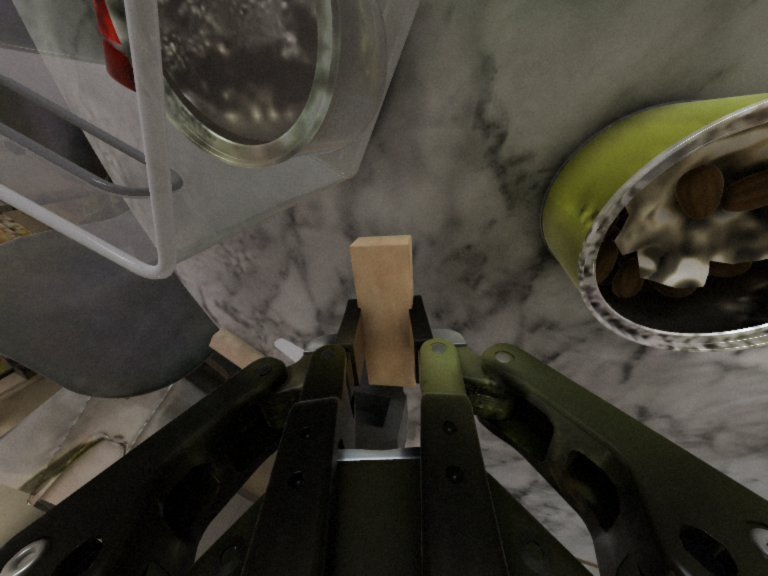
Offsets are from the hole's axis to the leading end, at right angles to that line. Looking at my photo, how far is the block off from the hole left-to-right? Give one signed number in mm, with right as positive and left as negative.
+19 mm
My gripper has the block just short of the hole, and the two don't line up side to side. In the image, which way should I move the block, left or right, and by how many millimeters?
Left, 19 mm
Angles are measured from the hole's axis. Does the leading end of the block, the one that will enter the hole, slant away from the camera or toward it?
toward
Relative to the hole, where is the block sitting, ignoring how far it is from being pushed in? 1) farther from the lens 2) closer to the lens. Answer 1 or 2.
1
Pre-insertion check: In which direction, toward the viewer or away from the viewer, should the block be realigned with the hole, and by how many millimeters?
Toward the viewer, 3 mm
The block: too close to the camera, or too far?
Too far
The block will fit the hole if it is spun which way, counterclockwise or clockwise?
clockwise
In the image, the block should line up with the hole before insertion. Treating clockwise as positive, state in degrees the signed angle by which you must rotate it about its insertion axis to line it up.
+7°
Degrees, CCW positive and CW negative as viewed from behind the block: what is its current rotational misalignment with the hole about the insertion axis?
7°
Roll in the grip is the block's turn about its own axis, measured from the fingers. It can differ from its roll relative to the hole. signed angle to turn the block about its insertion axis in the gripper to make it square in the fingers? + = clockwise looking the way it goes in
-8°
